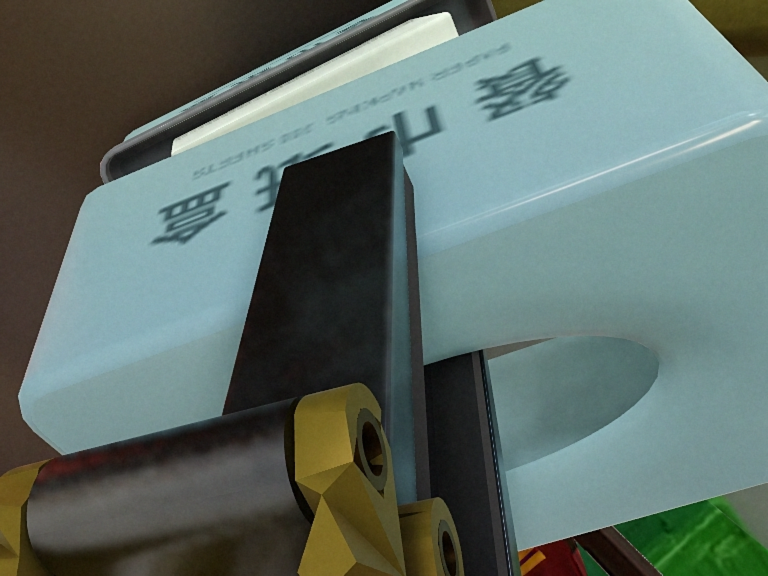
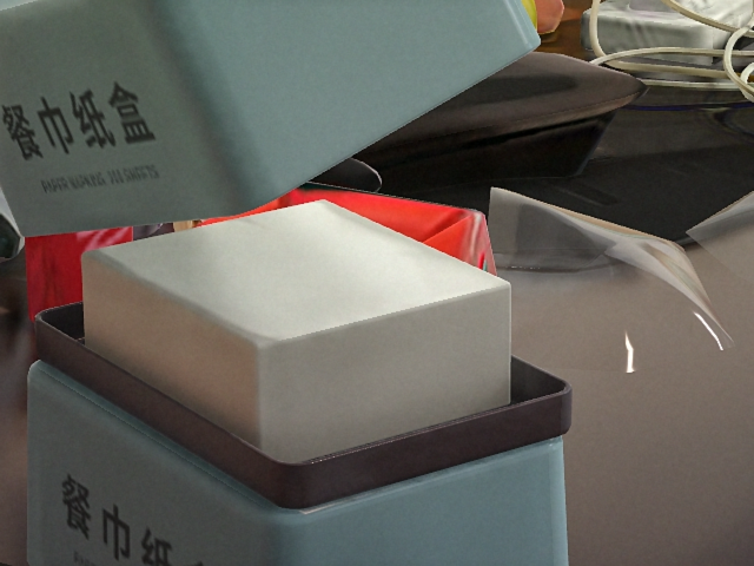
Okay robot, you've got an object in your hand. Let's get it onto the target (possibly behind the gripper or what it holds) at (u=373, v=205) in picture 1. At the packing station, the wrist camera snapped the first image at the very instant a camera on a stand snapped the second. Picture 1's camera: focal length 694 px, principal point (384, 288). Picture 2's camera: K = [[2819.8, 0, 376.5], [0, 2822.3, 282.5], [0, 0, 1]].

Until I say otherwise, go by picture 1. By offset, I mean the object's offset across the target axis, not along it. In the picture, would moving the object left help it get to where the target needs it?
Yes
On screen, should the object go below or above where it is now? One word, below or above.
above
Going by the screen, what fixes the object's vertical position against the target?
Bring it higher
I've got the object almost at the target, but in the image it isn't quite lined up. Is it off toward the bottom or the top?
bottom
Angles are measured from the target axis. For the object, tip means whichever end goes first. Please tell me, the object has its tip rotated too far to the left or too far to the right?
Too far to the right.
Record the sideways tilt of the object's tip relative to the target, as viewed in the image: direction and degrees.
Right, 9°
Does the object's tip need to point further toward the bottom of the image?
Yes
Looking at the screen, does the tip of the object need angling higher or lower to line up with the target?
Lower
